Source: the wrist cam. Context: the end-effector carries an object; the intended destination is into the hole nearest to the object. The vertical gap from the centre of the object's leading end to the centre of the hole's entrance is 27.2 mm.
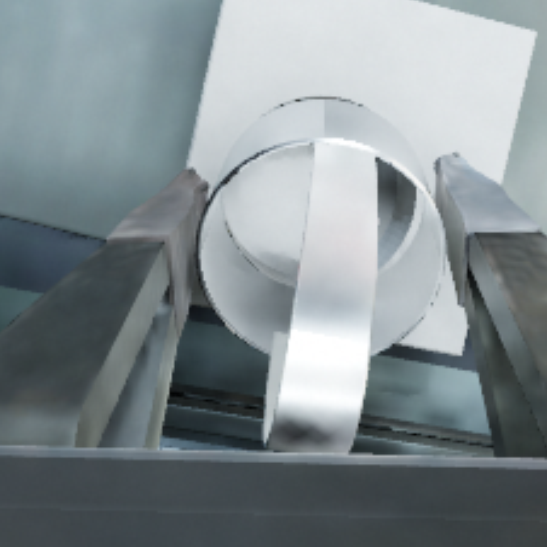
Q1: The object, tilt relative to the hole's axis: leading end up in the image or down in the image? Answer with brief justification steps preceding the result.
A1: Leading end at (321, 201)
50 mm back along its center line: (318, 304)
If it were straight, that would be at (363, 225)
The difference has a component of 80.7 px down in the image
At about 5.62 px/mm, that's 80.7 / 5.62 = 14.4 mm
Its tail end leans asin(14.4 / 50) = 17° that way, so its leading end points up in the image
So: up
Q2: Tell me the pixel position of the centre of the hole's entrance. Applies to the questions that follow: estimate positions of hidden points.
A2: (321, 194)
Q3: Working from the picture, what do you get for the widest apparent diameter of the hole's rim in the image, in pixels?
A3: 195
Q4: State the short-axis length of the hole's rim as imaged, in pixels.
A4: 191
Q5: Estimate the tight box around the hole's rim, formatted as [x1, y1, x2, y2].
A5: [223, 96, 416, 290]
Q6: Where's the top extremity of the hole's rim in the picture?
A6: (321, 95)
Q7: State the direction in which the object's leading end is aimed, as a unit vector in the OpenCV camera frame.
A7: [0.02, -0.35, 0.94]
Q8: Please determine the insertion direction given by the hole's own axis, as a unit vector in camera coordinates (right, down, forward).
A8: [-0.13, -0.06, 0.99]
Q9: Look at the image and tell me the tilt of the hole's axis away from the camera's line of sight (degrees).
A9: 9
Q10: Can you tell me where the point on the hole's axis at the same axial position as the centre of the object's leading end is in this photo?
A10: (337, 202)
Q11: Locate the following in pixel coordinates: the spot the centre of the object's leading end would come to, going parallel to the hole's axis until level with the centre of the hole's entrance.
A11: (307, 192)
